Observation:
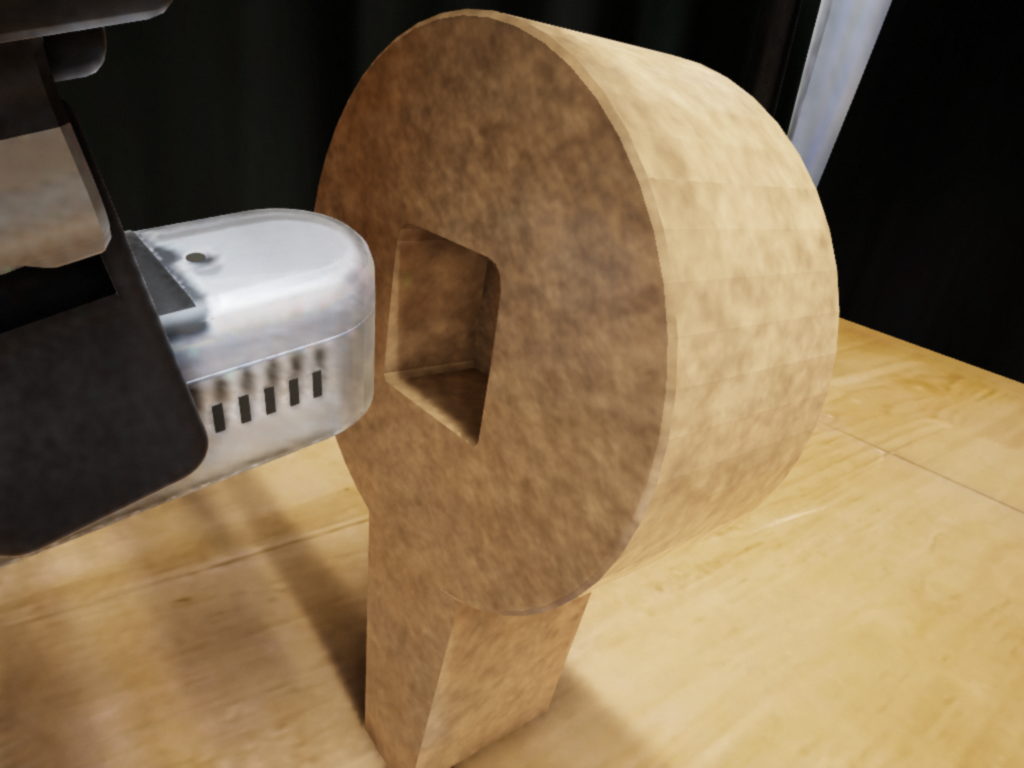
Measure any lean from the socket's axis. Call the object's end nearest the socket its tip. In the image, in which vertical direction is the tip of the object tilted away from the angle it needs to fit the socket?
Up
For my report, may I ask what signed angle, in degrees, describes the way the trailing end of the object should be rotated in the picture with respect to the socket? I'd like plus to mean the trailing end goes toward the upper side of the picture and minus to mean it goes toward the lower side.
+10.5°
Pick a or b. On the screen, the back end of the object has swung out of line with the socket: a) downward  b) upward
a
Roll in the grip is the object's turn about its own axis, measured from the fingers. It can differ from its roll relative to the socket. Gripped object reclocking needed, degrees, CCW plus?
+10.3°
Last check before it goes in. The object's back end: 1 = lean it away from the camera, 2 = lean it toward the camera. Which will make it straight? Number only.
2
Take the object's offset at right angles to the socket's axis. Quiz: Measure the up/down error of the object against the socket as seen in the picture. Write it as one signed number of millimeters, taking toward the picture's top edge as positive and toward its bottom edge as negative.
+4.9 mm
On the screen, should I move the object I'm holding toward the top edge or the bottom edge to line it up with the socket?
bottom
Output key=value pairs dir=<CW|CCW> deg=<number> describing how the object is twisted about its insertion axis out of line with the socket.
dir=CW deg=9.9
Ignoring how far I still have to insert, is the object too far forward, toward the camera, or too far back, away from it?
It's too far forward.
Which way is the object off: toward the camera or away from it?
Toward the camera, 2.1 mm.
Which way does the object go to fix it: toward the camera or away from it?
Away from the camera, 2.1 mm.
